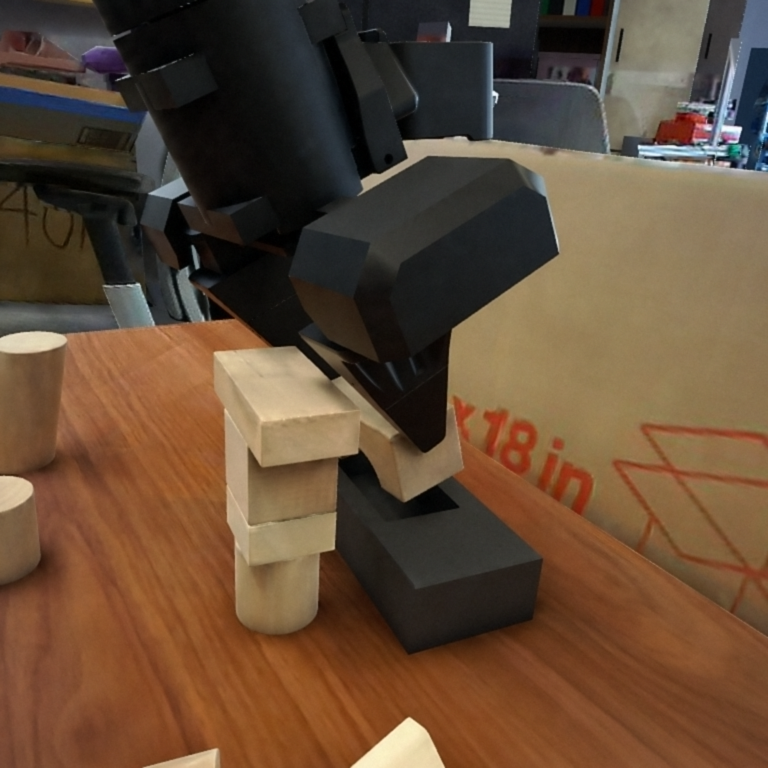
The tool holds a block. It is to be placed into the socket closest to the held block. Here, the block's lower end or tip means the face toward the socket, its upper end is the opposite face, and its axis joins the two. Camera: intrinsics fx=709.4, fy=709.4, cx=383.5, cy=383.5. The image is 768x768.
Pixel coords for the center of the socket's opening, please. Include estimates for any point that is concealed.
(388, 476)

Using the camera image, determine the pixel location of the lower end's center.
(390, 458)

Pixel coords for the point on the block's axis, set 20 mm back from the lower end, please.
(381, 416)

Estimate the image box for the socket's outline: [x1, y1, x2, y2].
[324, 439, 460, 522]

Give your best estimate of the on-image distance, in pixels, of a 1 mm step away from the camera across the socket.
1.1

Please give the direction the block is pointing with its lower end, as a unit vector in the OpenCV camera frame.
[0.18, 0.89, 0.43]

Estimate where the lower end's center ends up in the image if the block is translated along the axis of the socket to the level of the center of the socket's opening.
(388, 476)

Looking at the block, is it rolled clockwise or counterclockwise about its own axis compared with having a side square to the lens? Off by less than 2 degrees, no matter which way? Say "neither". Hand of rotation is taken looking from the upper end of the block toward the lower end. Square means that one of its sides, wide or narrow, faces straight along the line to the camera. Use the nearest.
Counterclockwise

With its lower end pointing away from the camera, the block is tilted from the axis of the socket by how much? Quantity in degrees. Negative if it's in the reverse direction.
5.7

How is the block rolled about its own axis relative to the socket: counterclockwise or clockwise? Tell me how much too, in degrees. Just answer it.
Counterclockwise, 8.7 degrees
